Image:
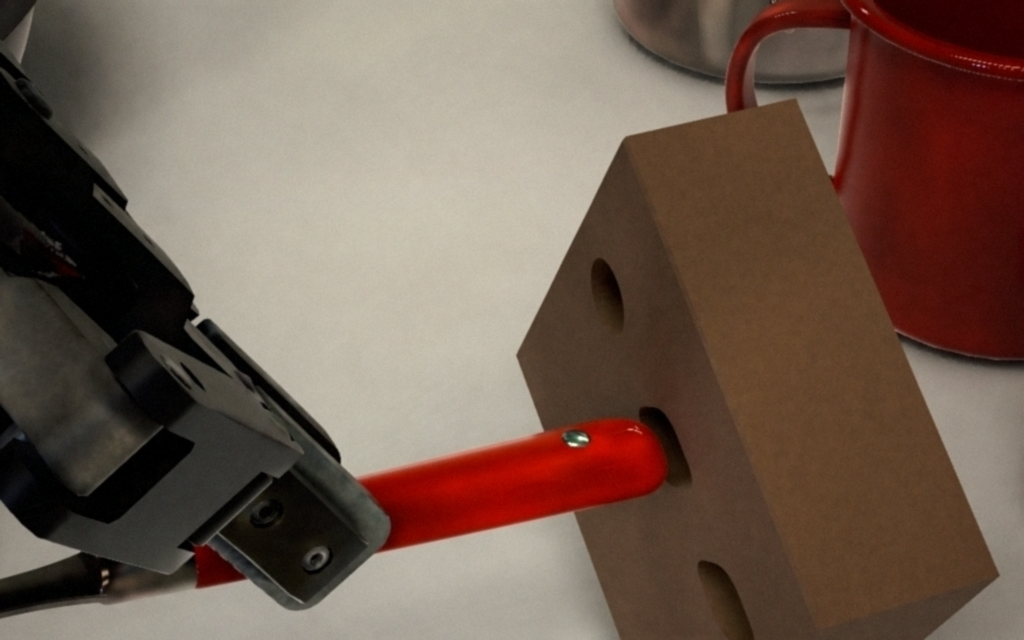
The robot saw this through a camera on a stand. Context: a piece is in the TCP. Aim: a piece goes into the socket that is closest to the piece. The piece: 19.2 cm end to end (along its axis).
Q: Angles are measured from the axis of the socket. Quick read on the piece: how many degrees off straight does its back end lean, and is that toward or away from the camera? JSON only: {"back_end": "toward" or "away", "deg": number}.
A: {"back_end": "toward", "deg": 8}
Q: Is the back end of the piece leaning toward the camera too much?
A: Yes
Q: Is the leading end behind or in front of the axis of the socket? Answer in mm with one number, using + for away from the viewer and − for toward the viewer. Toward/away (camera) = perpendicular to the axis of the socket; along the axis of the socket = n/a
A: 0
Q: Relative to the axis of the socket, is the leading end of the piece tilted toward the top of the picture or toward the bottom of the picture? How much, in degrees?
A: 1 degree down
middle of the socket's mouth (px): [665, 447]
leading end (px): [658, 448]
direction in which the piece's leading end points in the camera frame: [0.88, -0.19, 0.44]
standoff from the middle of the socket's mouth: 1 mm
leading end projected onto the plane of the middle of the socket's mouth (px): [665, 446]
